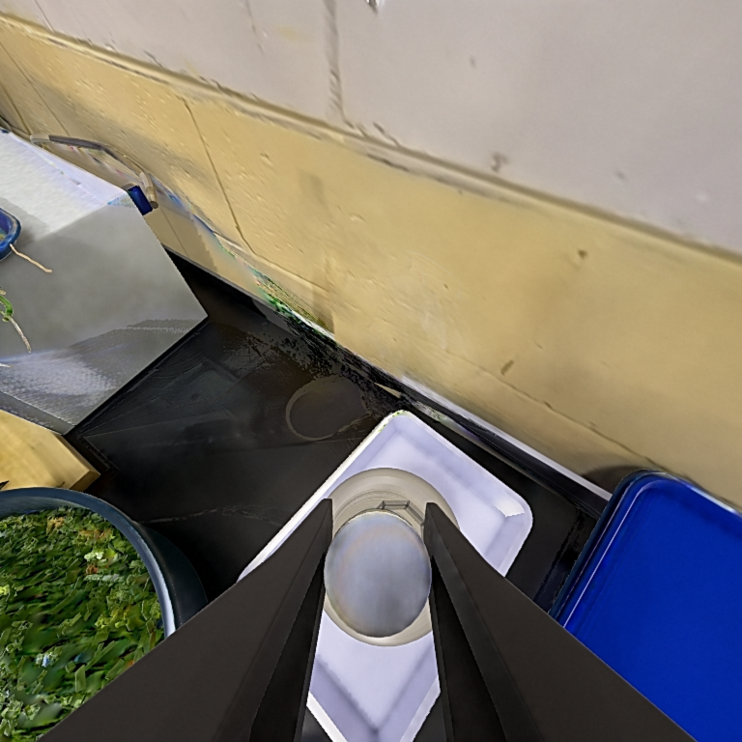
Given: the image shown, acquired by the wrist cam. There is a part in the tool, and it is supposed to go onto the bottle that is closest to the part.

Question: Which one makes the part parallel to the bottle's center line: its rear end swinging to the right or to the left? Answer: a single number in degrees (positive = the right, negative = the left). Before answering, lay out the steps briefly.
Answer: Leading end at x=377, y=564
10 mm back along its center line: x=377, y=567
If it were straight, that would be at x=378, y=564
The difference has a component of 0.6 px to the left
At about 3.39 px/mm, that's 0.6 / 3.39 = 0.2 mm
Its rear end leans asin(0.2 / 10) = 1° that way, so its leading end points to the right
Answer: 1
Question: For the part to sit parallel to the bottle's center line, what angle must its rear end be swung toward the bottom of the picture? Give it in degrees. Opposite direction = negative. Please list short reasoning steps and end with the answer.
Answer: Leading end at x=377, y=564
10 mm back along its center line: x=377, y=567
If it were straight, that would be at x=378, y=564
The difference has a component of 2.8 px toward the bottom of the picture
At about 3.97 px/mm, that's 2.8 / 3.97 = 0.7 mm
Its rear end leans asin(0.7 / 10) = 4° that way, so its leading end points toward the top of the picture
Answer: -4
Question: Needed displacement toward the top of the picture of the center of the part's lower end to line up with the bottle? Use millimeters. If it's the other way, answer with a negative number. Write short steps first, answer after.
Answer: Leading end at x=377, y=564, bottle at x=397, y=535
Gap along the axis ≈ 8.3 mm
Pushed straight on, it lands at x=376, y=564
Its miss has a component of 28.8 px toward the bottom of the picture
Scale that way ≈ 3.25 px/mm
Offset = 28.8 / 3.25 = 8.9 mm
Answer: 8.9
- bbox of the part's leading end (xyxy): [326, 509, 427, 627]
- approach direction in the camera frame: [-0.01, 0.51, 0.86]
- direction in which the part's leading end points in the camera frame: [0.01, 0.45, 0.89]
